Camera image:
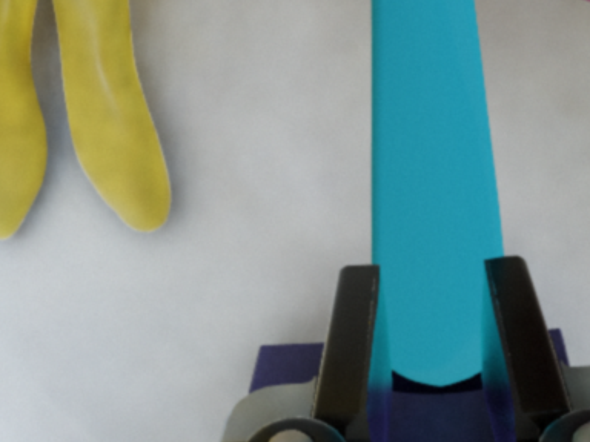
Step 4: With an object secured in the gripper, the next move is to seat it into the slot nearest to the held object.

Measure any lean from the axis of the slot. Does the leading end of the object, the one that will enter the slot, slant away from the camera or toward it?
toward
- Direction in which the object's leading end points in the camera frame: [0.09, 0.82, 0.57]
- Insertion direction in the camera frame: [0.12, 0.76, 0.64]
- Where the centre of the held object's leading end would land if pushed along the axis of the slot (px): (441, 386)
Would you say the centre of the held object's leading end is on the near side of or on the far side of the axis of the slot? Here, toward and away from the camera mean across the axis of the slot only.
Near side
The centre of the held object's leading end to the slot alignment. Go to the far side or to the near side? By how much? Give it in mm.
Far side, 3 mm
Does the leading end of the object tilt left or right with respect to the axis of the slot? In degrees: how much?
Left, 1°
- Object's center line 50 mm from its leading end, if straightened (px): (422, 139)
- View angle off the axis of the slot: 40°
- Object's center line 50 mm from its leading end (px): (429, 126)
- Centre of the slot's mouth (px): (445, 375)
